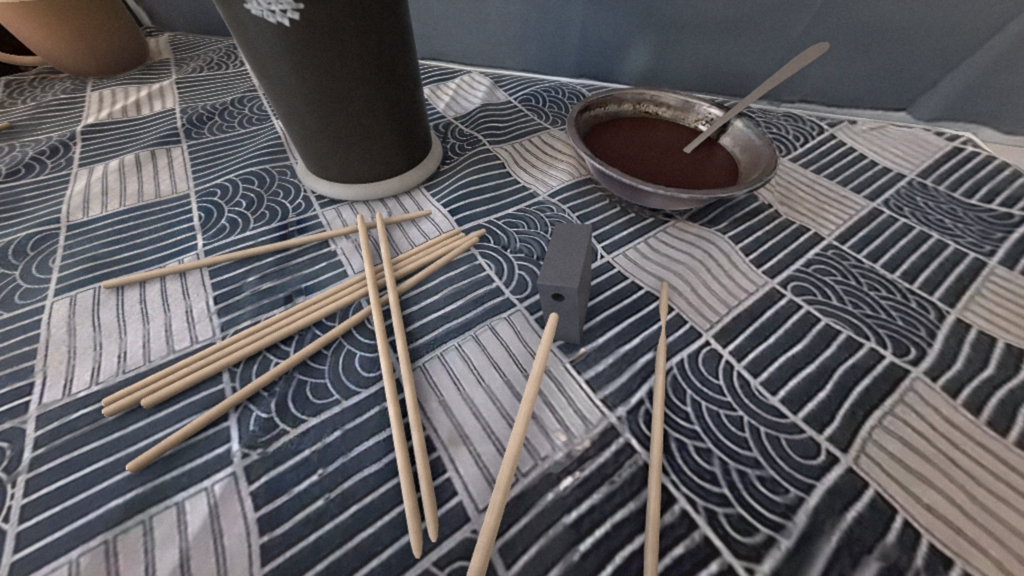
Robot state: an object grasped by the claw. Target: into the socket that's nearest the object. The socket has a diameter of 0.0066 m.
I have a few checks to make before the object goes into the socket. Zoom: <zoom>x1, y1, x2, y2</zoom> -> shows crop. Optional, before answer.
<zoom>530, 260, 630, 360</zoom>
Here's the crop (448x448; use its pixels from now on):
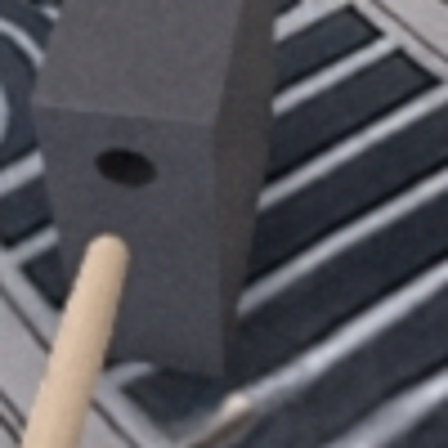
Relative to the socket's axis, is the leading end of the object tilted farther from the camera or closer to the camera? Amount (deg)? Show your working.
Leading end at (111, 243)
10 mm back along its center line: (85, 329)
If it were straight, that would be at (89, 328)
The difference has a component of 1.6 px farther from the camera
At about 4.99 px/mm, that's 1.6 / 4.99 = 0.3 mm
Its rear end leans asin(0.3 / 10) = 2° that way, so its leading end points closer to the camera
So: Closer, 2°
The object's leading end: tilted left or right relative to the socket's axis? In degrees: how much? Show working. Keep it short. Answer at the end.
Leading end at (111, 243)
10 mm back along its center line: (85, 329)
If it were straight, that would be at (89, 328)
The difference has a component of 3.7 px left
At about 10.52 px/mm, that's 3.7 / 10.52 = 0.4 mm
Its rear end leans asin(0.4 / 10) = 2° that way, so its leading end points right
So: Right, 2°
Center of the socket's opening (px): (125, 168)
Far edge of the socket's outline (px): (121, 185)
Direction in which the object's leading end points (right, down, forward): [0.32, -0.78, 0.53]
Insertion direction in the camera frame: [0.29, -0.77, 0.56]
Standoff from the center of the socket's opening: 9.2 mm
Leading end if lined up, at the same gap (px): (106, 241)
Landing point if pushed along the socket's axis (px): (130, 170)
